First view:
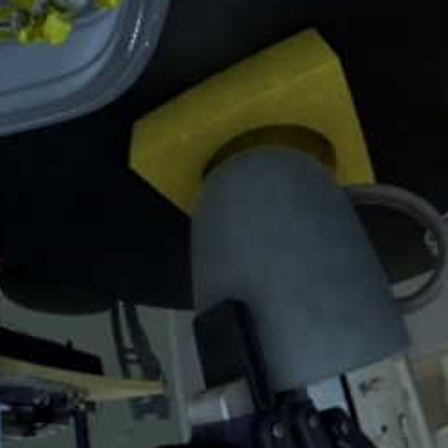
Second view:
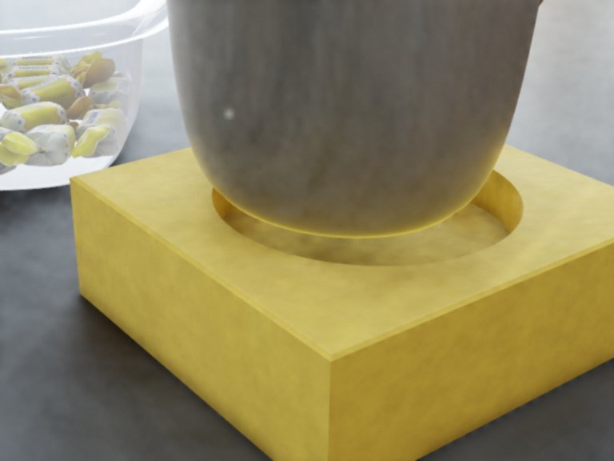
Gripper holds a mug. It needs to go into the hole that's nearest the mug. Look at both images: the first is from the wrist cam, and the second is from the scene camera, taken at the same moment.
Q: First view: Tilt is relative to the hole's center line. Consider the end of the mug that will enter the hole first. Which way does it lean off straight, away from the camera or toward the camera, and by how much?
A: Toward the camera, 3.2°
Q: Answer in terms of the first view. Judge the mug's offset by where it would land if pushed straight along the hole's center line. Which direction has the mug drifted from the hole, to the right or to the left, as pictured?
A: It has drifted to the left.
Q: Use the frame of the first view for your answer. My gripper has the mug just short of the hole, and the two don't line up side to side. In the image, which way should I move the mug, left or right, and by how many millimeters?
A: Right, 6.8 mm
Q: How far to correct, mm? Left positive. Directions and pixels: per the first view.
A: -6.8 mm
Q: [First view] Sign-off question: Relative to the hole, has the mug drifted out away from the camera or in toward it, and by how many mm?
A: In toward the camera, 1.7 mm
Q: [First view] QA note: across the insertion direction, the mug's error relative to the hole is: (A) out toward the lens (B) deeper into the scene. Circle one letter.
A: A
